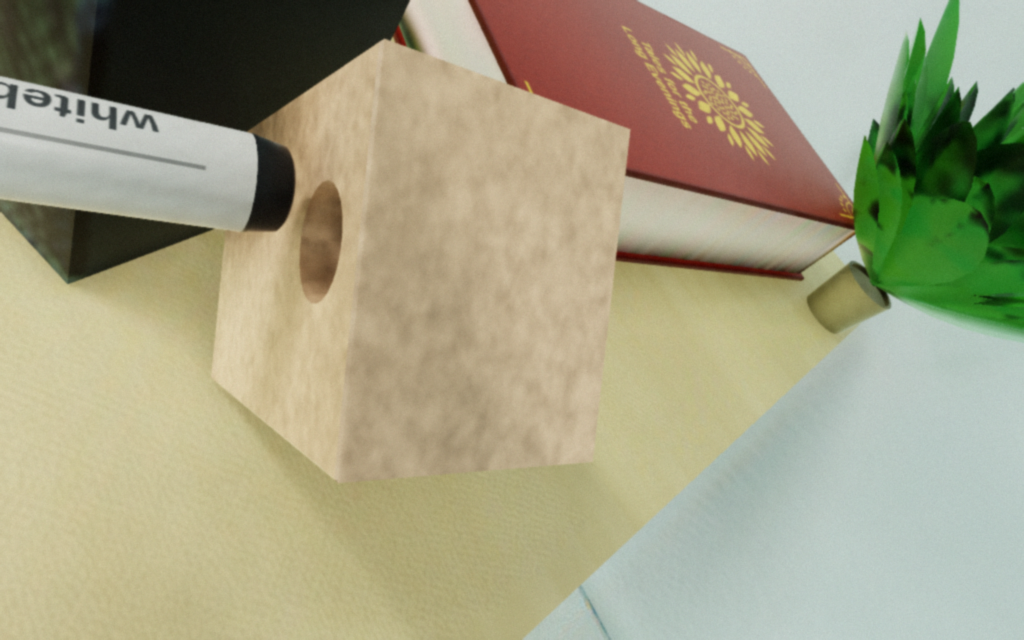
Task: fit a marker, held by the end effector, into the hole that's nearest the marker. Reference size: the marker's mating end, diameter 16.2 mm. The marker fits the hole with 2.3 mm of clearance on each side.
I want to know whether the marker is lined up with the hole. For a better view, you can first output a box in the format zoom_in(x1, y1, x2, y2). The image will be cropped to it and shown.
zoom_in(0, 0, 550, 550)
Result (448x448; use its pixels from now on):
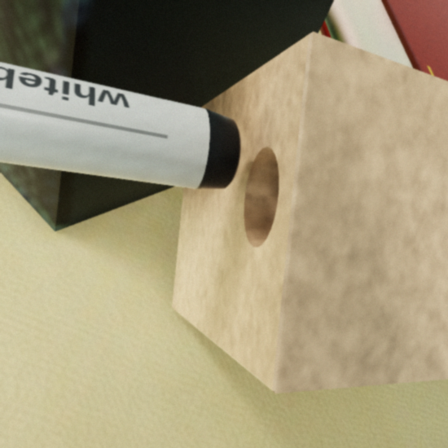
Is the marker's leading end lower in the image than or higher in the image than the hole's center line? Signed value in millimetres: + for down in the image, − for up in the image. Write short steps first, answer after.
Leading end at (231, 154), hole at (260, 197)
Gap along the axis ≈ 5.0 mm
Pushed straight in, it lands at (255, 159)
Its miss has a component of 36.6 px up in the image
Scale that way ≈ 4.75 px/mm
Offset = 36.6 / 4.75 = 7.7 mm
Answer: -7.7
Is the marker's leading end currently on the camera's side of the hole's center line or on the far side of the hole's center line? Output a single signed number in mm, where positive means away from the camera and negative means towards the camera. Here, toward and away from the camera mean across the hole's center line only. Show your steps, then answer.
Leading end at (231, 154), hole at (260, 197)
Gap along the axis ≈ 5.0 mm
Pushed straight in, it lands at (255, 159)
Its miss has a component of 9.9 px away from the camera
Scale that way ≈ 1.52 px/mm
Offset = 9.9 / 1.52 = 6.5 mm
Answer: 6.5
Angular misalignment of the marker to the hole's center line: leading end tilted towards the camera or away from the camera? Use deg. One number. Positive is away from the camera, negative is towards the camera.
1
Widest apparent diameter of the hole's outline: 101 px
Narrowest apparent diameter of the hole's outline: 33 px
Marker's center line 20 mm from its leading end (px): (122, 135)
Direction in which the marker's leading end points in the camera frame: [0.80, 0.06, 0.60]
